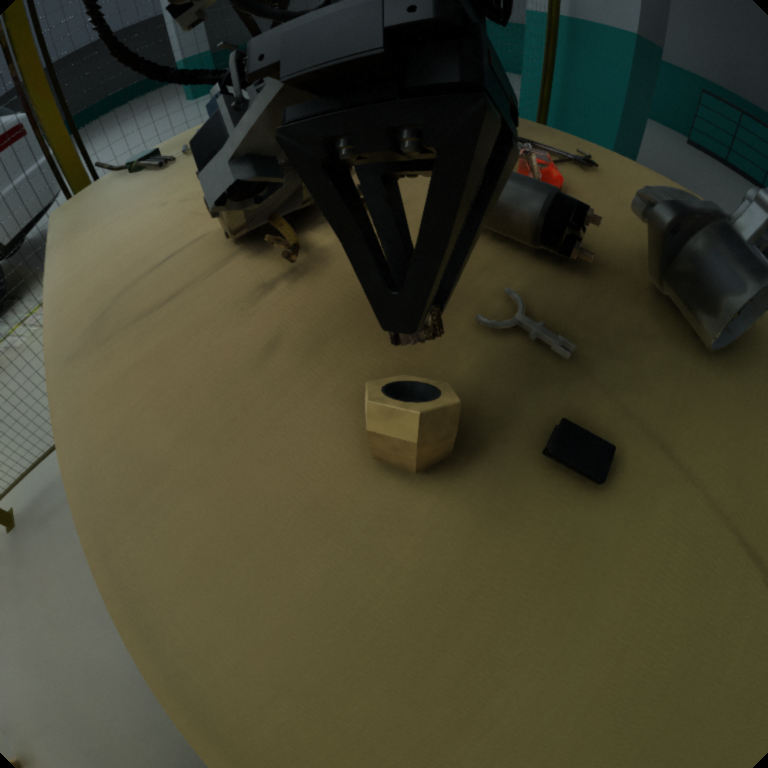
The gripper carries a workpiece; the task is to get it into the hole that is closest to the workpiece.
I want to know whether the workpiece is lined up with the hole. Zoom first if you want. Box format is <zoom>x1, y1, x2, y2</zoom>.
<zoom>370, 320, 490, 440</zoom>
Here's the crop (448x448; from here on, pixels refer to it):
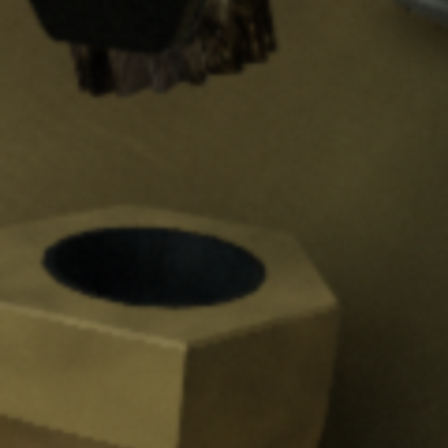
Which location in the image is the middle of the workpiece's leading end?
(178,66)
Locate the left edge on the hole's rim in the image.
(52,257)
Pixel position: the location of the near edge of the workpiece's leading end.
(177,89)
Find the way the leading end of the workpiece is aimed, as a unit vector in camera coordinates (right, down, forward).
[0.23, 0.93, 0.30]
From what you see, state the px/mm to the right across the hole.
9.4
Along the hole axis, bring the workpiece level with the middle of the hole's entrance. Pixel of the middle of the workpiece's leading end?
(165,260)
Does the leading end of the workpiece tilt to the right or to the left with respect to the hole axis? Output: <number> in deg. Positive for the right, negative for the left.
15
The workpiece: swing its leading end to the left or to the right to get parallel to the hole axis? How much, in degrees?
left, 15°
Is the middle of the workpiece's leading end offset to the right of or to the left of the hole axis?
right
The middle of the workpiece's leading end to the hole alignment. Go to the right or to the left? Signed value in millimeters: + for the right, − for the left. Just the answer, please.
-1
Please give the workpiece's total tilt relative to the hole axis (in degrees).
16°
